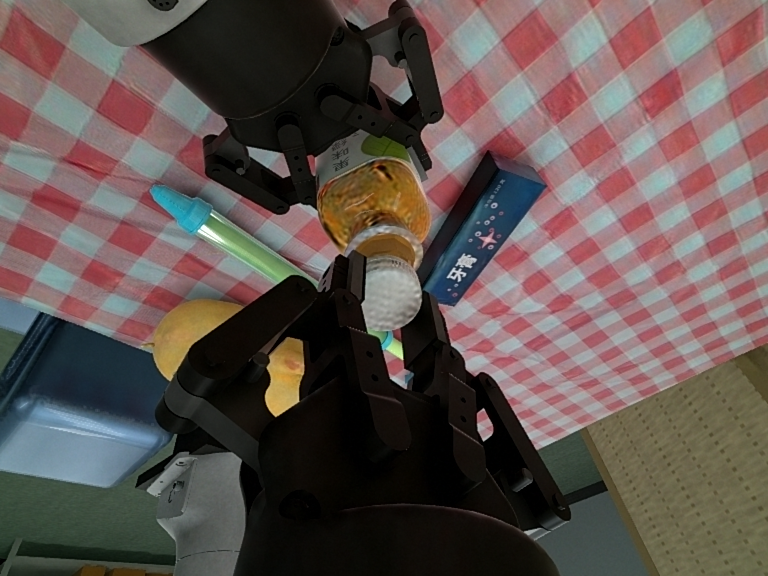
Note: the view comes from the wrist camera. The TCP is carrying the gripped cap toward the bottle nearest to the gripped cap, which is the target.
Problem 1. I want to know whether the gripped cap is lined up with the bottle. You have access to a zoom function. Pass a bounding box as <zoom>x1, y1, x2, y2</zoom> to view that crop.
<zoom>340, 220, 450, 330</zoom>
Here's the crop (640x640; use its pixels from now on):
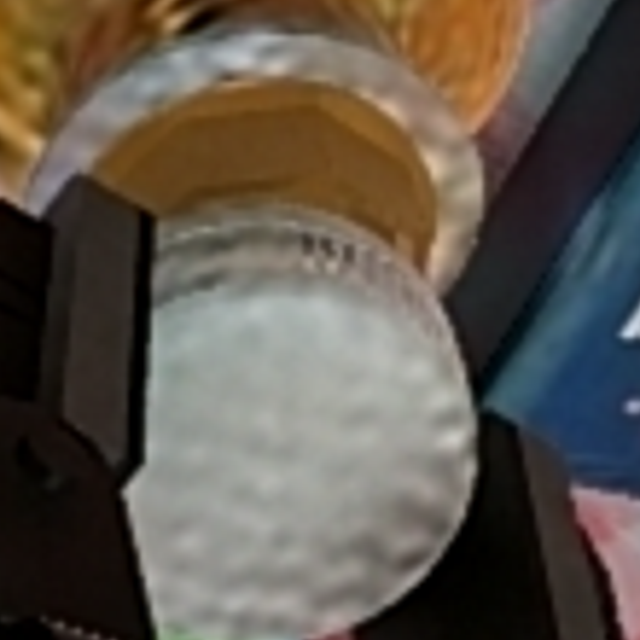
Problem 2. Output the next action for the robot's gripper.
Swing the gripped cap's rear end 15° away from the camera, pivoting on its leading end. Move the gripped cap 3 mm right. Then slide it straight on.
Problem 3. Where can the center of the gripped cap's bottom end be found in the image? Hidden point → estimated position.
(248, 391)
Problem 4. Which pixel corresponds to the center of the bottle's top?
(269, 305)
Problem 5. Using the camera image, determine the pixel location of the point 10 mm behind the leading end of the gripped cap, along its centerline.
(257, 453)
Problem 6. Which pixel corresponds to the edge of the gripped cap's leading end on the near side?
(213, 203)
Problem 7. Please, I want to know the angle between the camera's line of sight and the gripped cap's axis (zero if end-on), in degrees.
30°
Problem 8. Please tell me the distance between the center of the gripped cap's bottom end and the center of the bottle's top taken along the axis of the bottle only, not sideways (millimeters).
10 mm
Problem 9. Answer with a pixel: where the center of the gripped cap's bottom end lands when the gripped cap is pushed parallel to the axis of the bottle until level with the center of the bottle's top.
(233, 309)
